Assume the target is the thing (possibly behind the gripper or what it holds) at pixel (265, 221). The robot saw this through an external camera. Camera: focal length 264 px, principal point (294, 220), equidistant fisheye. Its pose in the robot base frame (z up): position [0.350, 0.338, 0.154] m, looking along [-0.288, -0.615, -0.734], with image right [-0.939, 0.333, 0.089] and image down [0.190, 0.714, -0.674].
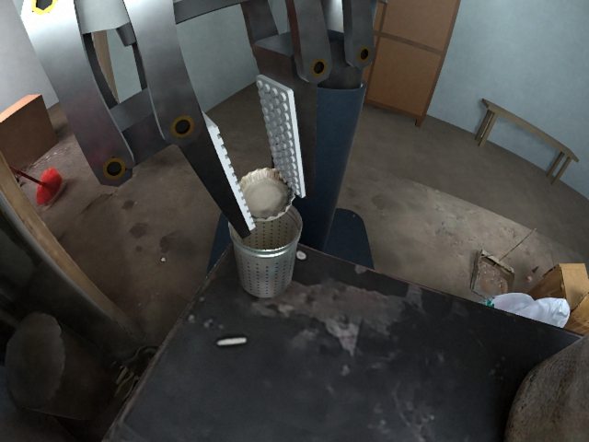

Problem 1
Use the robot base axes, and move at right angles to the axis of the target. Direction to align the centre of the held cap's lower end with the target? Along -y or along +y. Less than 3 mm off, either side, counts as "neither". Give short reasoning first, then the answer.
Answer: Move right ≈ 0.0 mm, along [-0.96, 0.27, 0.00]
Move to the far side ≈ 0.0 mm, along [-0.27, -0.96, 0.00]
y: 0.0 × 0.27 + 0.0 × -0.96 = 0.0 mm
Answer: neither
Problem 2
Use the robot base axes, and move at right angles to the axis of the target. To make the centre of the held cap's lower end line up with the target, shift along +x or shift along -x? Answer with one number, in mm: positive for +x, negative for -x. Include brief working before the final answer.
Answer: Move right ≈ 0.0 mm, along [-0.96, 0.27, 0.00]
Move to the far side ≈ 0.0 mm, along [-0.27, -0.96, 0.00]
x: 0.0 × -0.96 + 0.0 × -0.27 = 0.0 mm
Answer: 0.0
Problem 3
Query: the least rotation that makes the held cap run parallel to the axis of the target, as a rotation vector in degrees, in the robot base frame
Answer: [8, -12, 0]
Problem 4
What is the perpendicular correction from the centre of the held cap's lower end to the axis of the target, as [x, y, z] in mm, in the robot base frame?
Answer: [0.0, -0.1, 0.0]
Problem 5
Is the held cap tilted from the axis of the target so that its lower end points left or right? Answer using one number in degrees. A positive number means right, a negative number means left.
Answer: +9
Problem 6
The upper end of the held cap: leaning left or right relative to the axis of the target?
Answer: Left
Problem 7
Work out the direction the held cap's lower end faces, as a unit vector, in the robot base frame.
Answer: [-0.20, -0.14, -0.97]
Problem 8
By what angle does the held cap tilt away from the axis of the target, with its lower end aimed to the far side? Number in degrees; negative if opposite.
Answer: +11
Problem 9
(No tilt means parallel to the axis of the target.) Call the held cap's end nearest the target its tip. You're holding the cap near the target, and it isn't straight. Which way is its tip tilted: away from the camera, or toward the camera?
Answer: away
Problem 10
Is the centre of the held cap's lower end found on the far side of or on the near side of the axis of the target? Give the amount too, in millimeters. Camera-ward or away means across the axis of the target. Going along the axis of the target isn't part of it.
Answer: 0.0 mm
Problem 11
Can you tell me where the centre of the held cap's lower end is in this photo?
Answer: (265, 199)
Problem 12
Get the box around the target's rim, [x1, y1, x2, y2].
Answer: [229, 197, 301, 250]
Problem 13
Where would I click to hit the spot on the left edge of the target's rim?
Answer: (229, 220)
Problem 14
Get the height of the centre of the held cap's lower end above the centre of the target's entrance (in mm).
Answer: 15.4 mm
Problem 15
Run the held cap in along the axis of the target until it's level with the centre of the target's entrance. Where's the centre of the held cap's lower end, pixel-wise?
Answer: (265, 221)
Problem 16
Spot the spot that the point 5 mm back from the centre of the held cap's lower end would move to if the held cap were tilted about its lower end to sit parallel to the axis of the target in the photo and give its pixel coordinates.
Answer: (266, 191)
